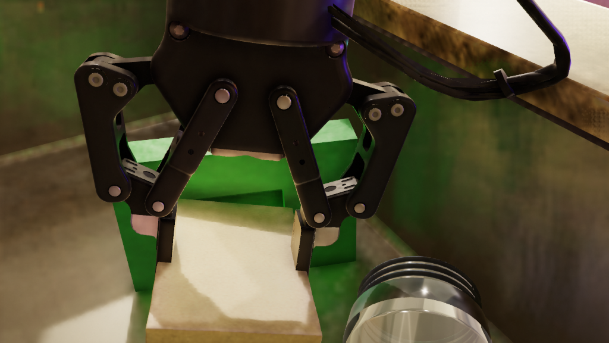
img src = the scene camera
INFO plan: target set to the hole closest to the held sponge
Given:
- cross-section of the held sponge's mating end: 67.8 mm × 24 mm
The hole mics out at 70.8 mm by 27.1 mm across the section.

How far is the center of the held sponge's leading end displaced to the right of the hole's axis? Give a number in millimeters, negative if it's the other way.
3

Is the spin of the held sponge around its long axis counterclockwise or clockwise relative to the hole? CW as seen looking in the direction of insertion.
Clockwise

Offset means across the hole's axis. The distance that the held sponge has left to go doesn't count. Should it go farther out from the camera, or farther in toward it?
Farther out from the camera, 3 mm.

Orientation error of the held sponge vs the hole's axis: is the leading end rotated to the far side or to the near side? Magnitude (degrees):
Far side, 8°

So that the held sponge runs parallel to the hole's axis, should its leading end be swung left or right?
Left

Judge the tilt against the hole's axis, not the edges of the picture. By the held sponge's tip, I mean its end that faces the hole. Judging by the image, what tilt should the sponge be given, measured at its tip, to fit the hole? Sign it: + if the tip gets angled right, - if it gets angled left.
-2°
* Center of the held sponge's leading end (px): (230, 221)
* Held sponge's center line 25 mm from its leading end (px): (230, 243)
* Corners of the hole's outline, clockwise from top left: (158, 203), (283, 188), (286, 226), (166, 241)
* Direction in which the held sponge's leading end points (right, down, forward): [-0.12, -0.41, 0.91]
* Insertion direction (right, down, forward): [-0.15, -0.53, 0.83]

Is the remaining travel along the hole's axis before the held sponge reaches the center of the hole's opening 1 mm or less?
No
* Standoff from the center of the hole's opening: 10 mm
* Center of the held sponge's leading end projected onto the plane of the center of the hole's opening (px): (229, 210)
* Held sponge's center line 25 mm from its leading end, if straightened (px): (233, 249)
